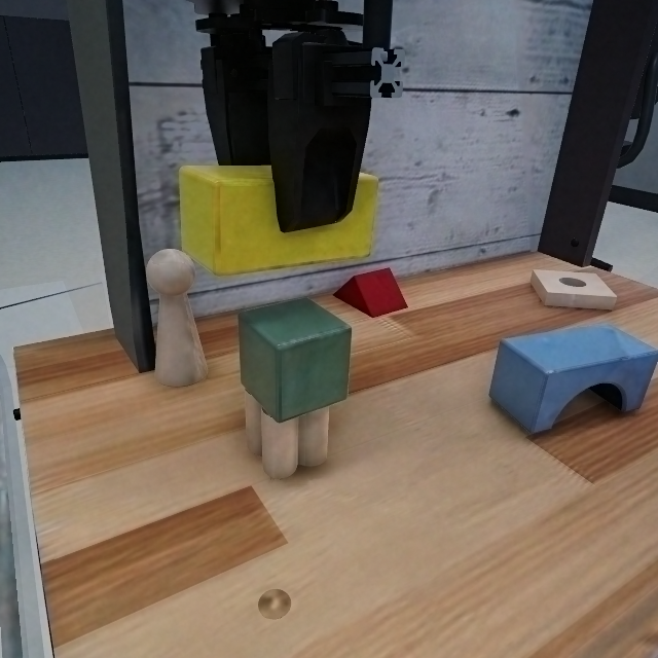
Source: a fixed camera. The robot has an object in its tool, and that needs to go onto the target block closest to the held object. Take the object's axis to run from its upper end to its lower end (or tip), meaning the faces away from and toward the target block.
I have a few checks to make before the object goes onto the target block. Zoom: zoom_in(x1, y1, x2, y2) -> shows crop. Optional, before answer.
zoom_in(90, 160, 420, 490)
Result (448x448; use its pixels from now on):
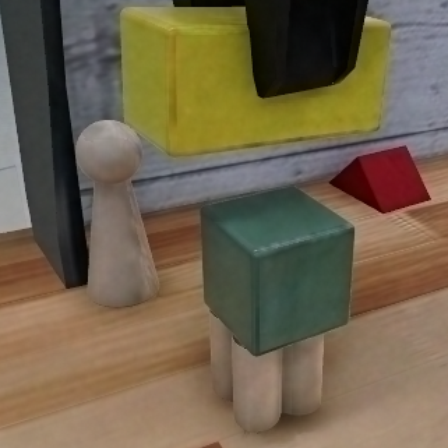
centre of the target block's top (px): [276, 214]
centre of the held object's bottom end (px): [256, 129]
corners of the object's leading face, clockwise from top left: [122, 125], [321, 106], [382, 133], [169, 161]
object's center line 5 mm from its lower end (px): [257, 110]
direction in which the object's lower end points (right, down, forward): [-0.08, 0.91, 0.41]
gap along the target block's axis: 14.9 mm
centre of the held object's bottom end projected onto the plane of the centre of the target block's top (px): [256, 182]
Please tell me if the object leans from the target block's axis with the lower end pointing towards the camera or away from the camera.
towards
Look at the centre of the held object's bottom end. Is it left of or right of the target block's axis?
left
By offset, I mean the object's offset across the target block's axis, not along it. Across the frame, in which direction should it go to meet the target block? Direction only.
right
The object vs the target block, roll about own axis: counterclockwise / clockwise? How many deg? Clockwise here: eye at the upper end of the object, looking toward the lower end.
counterclockwise, 1.4 degrees
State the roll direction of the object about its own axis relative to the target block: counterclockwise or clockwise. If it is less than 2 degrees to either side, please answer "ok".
ok
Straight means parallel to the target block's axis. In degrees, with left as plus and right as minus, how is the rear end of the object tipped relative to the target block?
-2.5°
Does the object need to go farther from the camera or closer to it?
Closer to the camera, by 19.3 mm.
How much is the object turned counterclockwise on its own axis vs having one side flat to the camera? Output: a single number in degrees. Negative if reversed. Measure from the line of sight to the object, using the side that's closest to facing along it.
+30.5
